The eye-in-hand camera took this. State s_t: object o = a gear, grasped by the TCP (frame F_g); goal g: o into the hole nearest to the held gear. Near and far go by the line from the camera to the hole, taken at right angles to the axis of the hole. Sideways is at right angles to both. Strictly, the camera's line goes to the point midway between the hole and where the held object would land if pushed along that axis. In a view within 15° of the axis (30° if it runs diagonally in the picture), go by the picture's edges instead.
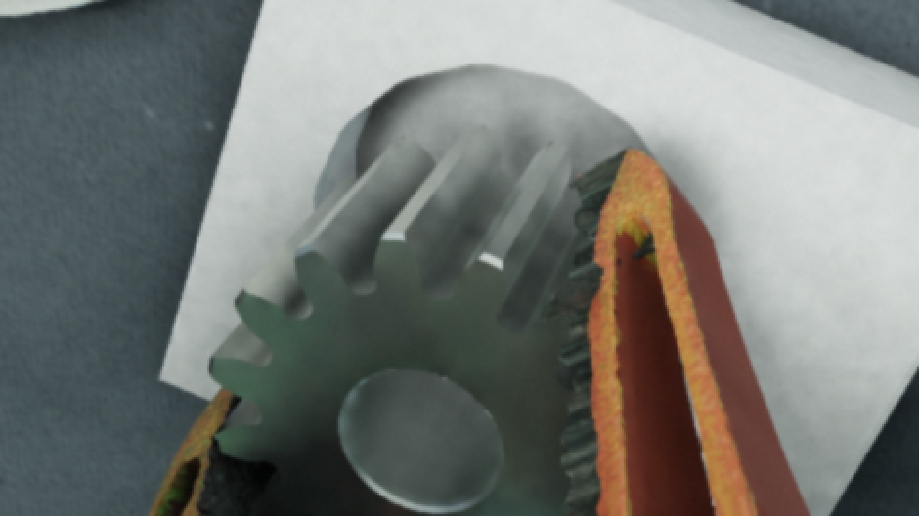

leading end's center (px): [495, 305]
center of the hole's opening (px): [495, 248]
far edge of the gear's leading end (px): [429, 441]
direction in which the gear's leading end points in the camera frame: [0.24, -0.41, 0.88]
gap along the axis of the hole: 7.1 mm
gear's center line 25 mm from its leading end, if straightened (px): [436, 433]
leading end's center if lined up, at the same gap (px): [481, 276]
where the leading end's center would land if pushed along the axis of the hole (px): [509, 275]
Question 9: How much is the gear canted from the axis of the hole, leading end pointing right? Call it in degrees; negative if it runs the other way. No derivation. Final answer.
2.2
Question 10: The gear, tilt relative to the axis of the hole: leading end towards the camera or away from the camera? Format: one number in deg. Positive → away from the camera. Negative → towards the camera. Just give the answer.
-3.3
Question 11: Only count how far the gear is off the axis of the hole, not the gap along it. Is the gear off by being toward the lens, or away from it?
Away from the lens, 2.4 mm.
